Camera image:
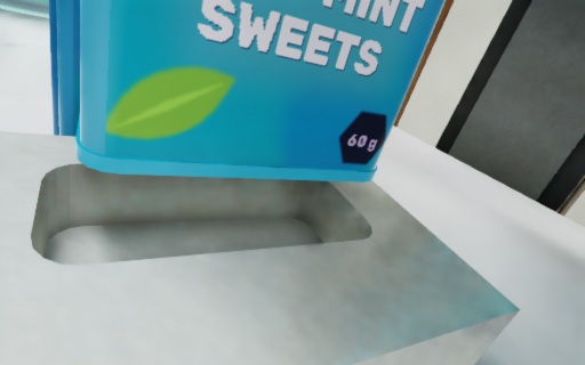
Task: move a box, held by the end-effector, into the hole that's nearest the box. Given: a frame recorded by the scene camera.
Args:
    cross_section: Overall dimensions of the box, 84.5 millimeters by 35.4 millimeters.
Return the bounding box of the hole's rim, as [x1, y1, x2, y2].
[23, 161, 384, 270]

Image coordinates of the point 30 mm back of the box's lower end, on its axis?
(266, 46)

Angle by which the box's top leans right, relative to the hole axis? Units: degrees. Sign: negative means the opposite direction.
-0.9

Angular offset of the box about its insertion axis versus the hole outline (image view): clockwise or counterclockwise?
clockwise

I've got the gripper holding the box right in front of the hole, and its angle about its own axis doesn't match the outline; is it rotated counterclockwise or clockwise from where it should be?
It's rotated 1.6° clockwise from where it should be.

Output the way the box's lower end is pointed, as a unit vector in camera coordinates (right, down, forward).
[-0.27, 0.86, 0.43]

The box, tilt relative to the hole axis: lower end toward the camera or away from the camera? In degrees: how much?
Toward, 1.1°

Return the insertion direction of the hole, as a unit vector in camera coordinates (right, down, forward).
[-0.28, 0.85, 0.45]

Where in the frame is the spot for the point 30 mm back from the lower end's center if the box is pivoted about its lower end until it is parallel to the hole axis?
(268, 47)

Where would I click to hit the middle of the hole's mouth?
(228, 202)

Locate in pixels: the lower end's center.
(243, 149)

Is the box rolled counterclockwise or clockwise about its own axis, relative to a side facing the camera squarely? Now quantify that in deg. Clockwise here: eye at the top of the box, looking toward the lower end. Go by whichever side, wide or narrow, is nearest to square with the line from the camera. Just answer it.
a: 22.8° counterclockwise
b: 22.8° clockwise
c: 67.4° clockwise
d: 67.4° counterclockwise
a

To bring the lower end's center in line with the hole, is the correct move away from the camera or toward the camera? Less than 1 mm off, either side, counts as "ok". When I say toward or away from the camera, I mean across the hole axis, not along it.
Toward

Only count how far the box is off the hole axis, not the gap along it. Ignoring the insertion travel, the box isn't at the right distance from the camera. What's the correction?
Bring it closer to the camera.

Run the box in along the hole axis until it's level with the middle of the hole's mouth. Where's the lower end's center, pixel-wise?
(234, 184)

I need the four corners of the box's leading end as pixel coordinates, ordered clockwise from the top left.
(81, 111), (329, 137), (384, 182), (72, 172)
